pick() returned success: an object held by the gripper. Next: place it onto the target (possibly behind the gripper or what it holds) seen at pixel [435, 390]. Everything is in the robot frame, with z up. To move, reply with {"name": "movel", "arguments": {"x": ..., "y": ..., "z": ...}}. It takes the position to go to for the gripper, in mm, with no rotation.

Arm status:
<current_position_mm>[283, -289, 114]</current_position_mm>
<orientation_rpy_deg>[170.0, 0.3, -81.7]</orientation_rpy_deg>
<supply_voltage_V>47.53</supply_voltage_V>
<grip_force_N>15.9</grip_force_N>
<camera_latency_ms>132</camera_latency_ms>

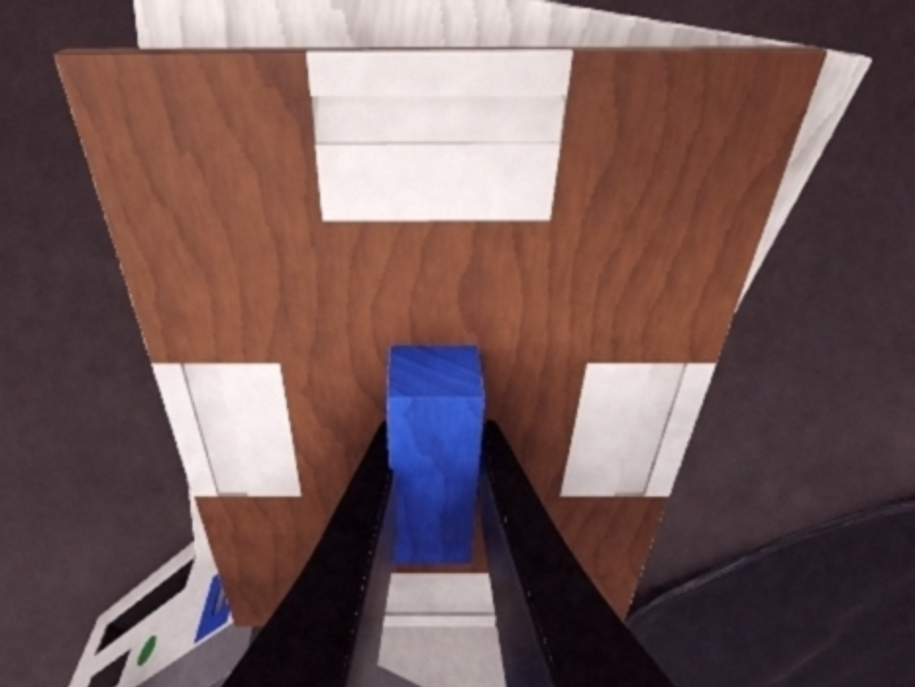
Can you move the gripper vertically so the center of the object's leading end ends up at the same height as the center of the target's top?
{"name": "movel", "arguments": {"x": 283, "y": -289, "z": 111}}

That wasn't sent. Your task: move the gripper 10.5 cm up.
{"name": "movel", "arguments": {"x": 283, "y": -289, "z": 219}}
